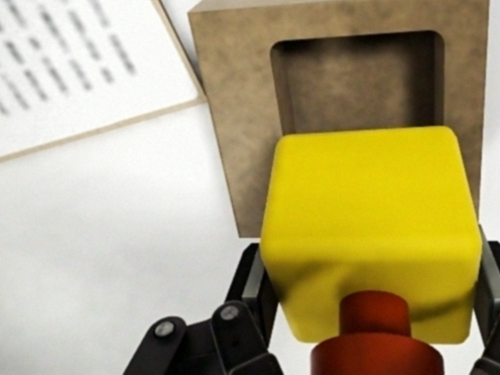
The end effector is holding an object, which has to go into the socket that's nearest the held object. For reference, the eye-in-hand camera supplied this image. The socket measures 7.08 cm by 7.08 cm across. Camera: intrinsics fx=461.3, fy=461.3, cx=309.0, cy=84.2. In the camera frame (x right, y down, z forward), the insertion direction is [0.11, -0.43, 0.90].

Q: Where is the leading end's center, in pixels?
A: (368, 180)
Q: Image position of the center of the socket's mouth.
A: (359, 112)
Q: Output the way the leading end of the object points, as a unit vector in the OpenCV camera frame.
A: [0.07, -0.63, 0.77]
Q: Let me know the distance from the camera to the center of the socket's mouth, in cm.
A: 20.1 cm
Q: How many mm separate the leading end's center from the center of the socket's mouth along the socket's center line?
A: 10 mm
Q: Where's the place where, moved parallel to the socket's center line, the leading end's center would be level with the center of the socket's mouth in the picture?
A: (368, 167)
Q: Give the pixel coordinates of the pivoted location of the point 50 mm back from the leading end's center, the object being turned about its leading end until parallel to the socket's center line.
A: (369, 271)
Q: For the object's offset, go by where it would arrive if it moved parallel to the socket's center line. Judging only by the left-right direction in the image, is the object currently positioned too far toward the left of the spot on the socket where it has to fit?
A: No
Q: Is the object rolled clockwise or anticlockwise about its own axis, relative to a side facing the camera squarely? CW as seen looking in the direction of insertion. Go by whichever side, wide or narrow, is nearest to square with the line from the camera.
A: anticlockwise
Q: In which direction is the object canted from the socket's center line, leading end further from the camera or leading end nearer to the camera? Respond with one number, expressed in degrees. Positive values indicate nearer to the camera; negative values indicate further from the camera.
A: 14
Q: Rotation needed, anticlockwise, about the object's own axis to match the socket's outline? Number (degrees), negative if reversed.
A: -1
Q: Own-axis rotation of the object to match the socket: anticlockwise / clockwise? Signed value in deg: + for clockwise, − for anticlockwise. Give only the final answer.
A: 1
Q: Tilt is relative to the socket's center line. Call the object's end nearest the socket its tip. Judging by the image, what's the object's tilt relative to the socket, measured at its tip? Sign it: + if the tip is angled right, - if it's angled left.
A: -2°
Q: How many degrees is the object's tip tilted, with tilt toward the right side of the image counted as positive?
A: -2°
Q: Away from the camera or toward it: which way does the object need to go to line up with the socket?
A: toward
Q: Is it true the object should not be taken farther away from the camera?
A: Yes
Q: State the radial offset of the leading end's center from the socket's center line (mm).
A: 28 mm
